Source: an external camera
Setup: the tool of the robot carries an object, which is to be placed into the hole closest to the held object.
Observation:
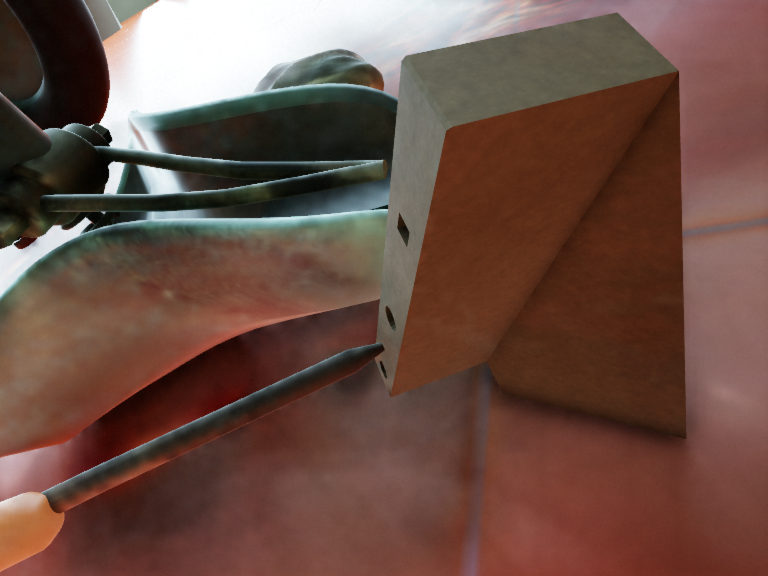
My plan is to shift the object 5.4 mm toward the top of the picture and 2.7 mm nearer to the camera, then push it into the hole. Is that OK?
Not yet. Swing the object's tail end 5 degrees toward the top of the picture and 5 degrees nearer to the camera, pivoting on its leading end. Then make that move, and slide it straight in.
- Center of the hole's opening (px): (390, 318)
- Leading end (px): (383, 346)
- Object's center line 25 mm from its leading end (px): (282, 392)
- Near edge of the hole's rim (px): (393, 317)
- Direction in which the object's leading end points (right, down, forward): [0.91, -0.40, 0.14]
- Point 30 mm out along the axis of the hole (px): (261, 362)
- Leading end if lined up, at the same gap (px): (377, 323)
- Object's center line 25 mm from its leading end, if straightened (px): (277, 383)
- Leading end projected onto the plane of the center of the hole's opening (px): (395, 341)
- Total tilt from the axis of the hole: 8 degrees
